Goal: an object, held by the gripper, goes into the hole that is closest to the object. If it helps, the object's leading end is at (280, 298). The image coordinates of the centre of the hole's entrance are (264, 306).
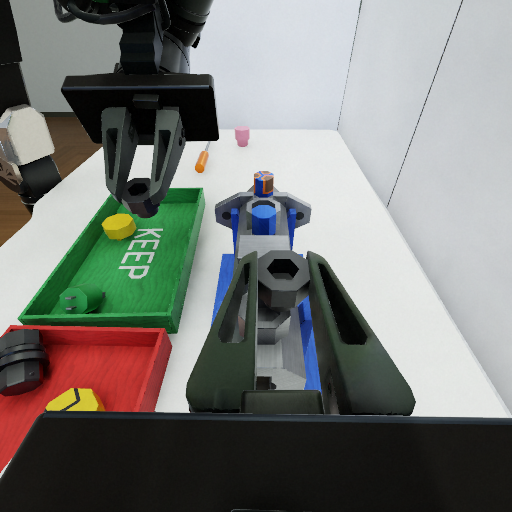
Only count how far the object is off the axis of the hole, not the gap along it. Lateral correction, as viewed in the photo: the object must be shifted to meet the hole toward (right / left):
Left
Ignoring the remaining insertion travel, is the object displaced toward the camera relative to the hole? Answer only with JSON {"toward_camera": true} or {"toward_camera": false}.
{"toward_camera": false}
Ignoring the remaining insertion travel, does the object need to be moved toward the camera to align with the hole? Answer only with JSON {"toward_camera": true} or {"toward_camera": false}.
{"toward_camera": true}
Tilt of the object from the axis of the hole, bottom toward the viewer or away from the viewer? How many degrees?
1 degree away
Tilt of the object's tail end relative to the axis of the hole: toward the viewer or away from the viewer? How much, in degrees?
1 degree toward
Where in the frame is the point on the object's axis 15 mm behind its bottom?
(282, 277)
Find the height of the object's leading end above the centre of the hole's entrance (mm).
5.0
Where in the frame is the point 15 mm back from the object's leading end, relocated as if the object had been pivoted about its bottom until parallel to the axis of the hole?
(282, 277)
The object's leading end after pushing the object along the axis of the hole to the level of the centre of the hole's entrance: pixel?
(279, 304)
